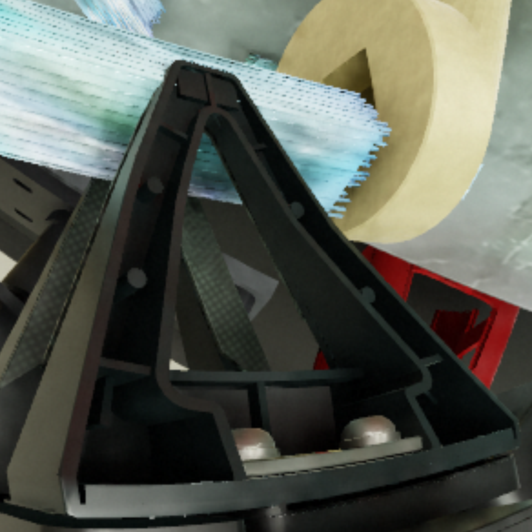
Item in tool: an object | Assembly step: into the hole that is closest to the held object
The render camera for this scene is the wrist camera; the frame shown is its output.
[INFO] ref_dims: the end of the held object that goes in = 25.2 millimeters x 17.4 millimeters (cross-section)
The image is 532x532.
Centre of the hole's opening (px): (336, 104)
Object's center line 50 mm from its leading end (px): (161, 116)
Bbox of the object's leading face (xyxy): [319, 100, 389, 217]
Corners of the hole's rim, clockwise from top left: (301, 95), (365, 45), (378, 114), (308, 159)
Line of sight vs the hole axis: 53 deg
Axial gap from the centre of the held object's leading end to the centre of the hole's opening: 0.13 cm
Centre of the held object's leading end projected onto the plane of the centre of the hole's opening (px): (357, 157)
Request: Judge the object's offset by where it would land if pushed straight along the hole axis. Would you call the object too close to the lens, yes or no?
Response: Yes
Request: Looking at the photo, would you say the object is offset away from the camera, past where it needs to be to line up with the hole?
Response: No
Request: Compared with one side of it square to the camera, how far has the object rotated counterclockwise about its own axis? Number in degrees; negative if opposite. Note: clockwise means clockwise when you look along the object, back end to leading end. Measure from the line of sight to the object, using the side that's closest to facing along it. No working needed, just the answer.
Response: -31
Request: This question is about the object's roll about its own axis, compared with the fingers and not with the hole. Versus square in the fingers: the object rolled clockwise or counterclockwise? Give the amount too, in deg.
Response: Counterclockwise, 24 deg
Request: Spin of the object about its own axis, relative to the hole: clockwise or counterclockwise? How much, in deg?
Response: Counterclockwise, 29 deg
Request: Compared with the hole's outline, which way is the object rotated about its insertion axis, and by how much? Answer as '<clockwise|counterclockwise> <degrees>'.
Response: counterclockwise 29
